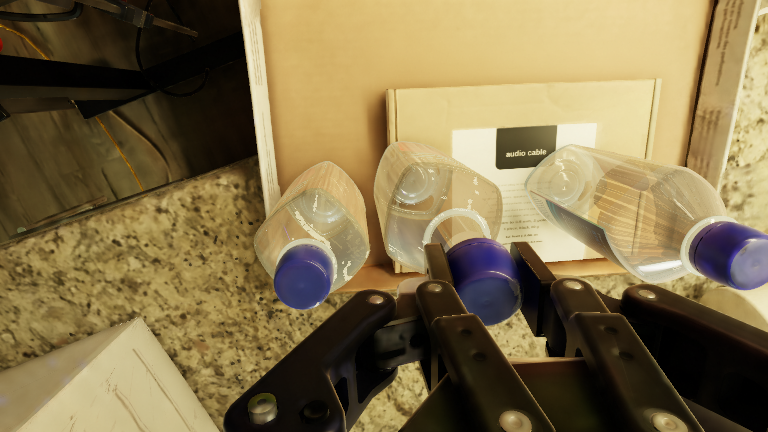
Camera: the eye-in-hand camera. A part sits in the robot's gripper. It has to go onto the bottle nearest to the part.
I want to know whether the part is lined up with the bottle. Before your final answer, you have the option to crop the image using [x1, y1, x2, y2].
[400, 200, 540, 340]
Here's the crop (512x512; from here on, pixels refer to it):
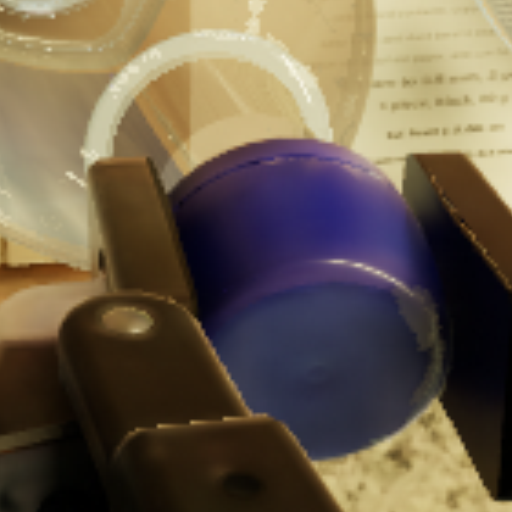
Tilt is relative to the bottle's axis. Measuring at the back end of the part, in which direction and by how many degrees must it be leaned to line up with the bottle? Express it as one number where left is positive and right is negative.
-3.8°
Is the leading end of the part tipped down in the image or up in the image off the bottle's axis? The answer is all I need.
Up
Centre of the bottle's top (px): [246, 204]
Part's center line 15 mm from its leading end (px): [303, 329]
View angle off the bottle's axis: 27.4°
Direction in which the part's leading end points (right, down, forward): [-0.01, -0.53, 0.85]
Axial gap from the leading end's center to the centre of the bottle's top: 10.9 mm
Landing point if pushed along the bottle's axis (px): [247, 203]
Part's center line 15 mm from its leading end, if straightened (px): [316, 297]
